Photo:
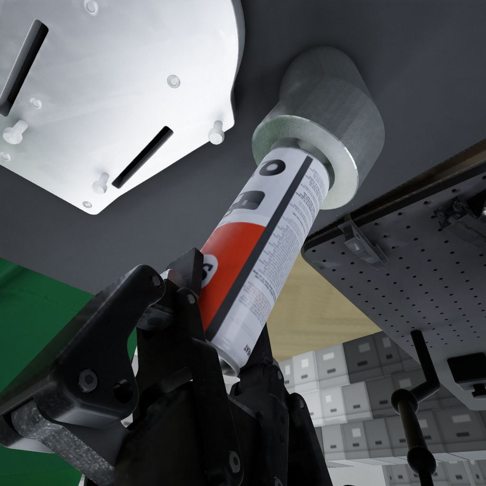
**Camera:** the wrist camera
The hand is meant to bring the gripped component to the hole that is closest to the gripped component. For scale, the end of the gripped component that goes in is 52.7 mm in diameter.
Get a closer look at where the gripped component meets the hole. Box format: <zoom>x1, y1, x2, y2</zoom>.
<zoom>110, 90, 400, 380</zoom>
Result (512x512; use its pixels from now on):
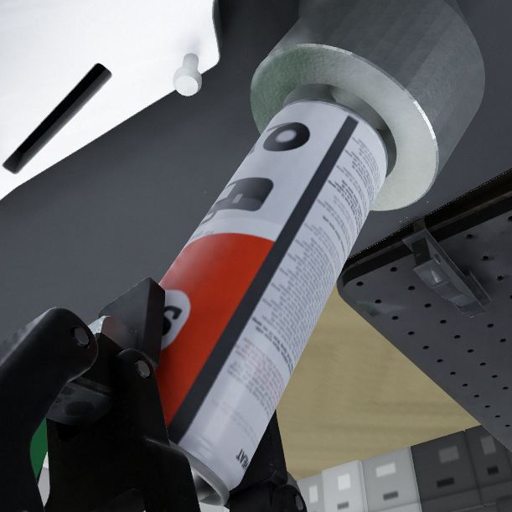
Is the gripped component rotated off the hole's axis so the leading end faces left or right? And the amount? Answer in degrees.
left, 4°
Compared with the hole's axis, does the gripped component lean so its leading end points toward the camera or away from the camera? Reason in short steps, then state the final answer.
If it were straight, the gripped component would be seen about 53° from end-on
It's seen about 45° from end-on
Its back end leans 53 - 45 = 8° toward the camera, so its leading end points away from the camera
=> away
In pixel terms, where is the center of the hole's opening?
(336, 137)
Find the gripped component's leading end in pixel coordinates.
(327, 151)
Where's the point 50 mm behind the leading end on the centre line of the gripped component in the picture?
(277, 236)
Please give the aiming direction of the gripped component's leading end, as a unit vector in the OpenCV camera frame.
[0.45, -0.74, 0.50]
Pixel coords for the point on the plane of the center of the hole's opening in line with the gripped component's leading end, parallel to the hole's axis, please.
(336, 138)
